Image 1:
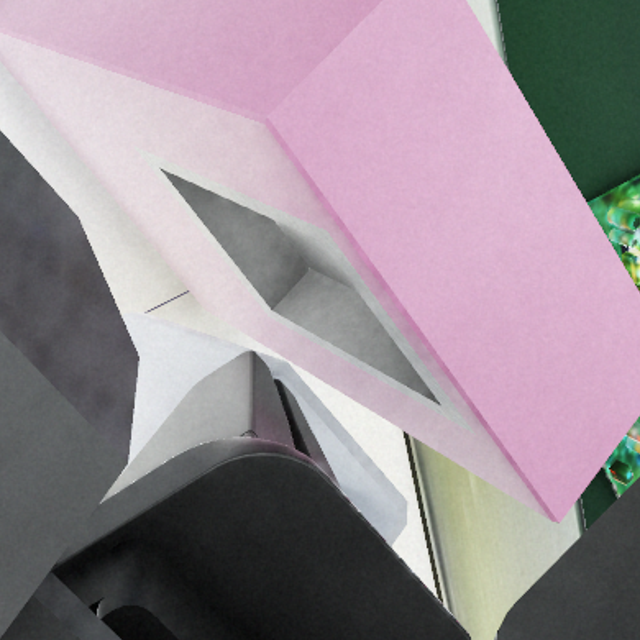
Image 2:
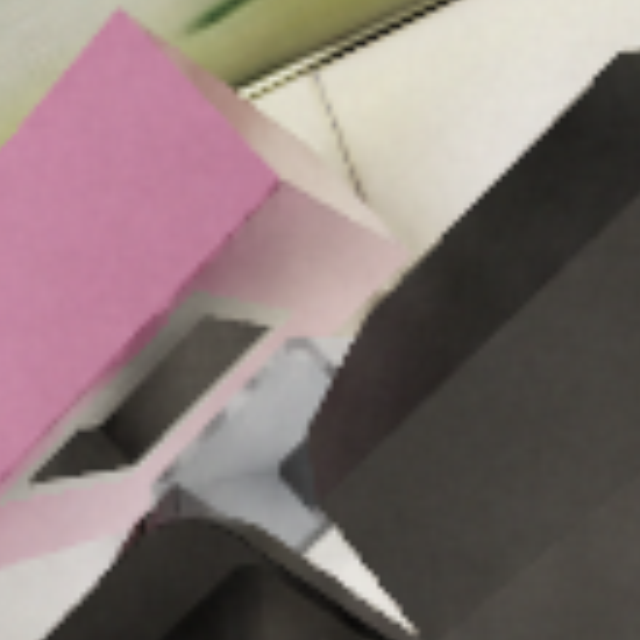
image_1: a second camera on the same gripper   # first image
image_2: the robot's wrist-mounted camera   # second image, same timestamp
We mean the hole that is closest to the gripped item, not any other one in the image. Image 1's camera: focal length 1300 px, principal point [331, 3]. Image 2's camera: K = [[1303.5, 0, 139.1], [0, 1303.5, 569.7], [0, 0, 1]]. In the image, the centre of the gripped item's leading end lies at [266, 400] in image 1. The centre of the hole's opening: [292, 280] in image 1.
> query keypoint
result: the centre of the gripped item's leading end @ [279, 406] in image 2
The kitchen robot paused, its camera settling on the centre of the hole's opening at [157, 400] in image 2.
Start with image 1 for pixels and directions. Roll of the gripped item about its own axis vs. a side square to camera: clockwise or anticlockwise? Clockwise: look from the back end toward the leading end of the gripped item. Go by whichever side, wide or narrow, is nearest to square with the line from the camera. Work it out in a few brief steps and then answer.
Across its leading end, its midline runs from [202, 327] to [326, 468]
Square to the camera, that would run from [185, 329] to [348, 472]
So it's rolled about 31° clockwise
=> clockwise

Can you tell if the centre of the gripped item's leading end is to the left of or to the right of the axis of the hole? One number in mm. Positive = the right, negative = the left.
+9.6

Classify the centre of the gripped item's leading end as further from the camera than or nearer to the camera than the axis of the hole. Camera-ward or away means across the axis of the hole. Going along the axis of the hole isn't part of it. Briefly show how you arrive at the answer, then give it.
Image 1: leading end at [266, 400], hole at [292, 280]
Image 2: leading end at [279, 406], hole at [157, 400]
Let g be the gap along the axis, d the offset away from image 1's camera, and s the offset to the right in image 1
s ≈ 9.6 mm
In image 1 it looks 16.6 mm out along the axis: 0.98 g + 0.21 d = 16.6
In image 2 it looks 14.1 mm across the axis (right is positive): 0.79 d + 0.61 s = 14.1
Solving: g = 14.7 mm, d = 10.4 mm
=> further

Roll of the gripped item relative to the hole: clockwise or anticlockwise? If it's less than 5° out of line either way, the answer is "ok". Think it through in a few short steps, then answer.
Across its leading end, its midline runs from [202, 327] to [326, 468]
Matched to the hole, that would run from [209, 330] to [318, 464]
So it's rolled about 7° anticlockwise
=> anticlockwise

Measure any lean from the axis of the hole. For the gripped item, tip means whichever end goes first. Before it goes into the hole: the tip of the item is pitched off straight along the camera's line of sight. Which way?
Away from the lens

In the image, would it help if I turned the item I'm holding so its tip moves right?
Yes
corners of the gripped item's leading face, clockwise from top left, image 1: [137, 306], [281, 354], [413, 507], [254, 435]
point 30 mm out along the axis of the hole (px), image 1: [159, 425]
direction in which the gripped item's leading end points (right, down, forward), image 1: [0.61, -0.65, 0.45]
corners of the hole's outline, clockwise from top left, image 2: [188, 312], [273, 325], [134, 466], [23, 486]
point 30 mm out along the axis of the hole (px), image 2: [277, 533]
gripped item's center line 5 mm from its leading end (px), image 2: [299, 429]
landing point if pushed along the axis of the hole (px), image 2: [219, 341]
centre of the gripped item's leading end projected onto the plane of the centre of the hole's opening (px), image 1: [327, 331]

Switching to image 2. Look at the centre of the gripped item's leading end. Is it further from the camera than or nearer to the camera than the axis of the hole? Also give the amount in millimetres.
0.7 mm nearer
